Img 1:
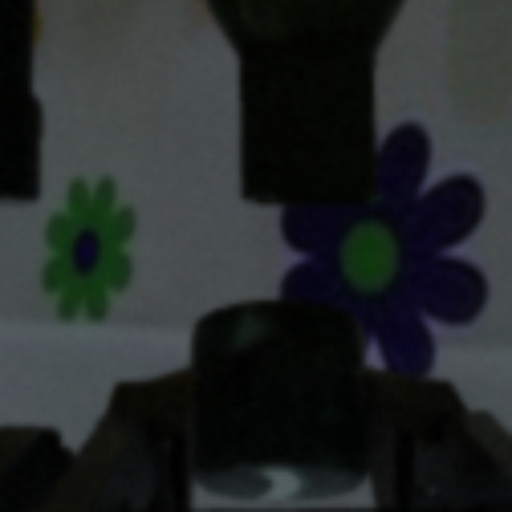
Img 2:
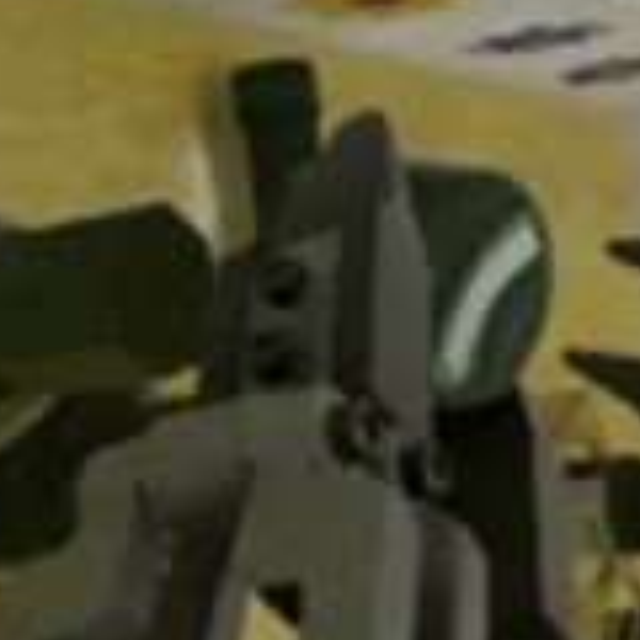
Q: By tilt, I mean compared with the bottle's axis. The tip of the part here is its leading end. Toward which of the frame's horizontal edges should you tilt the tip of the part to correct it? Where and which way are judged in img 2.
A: Toward the bottom edge
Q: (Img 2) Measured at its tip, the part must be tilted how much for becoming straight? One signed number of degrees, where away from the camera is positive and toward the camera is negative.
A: -15°
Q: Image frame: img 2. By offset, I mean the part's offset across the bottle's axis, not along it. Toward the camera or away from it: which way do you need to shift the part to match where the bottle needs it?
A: Toward
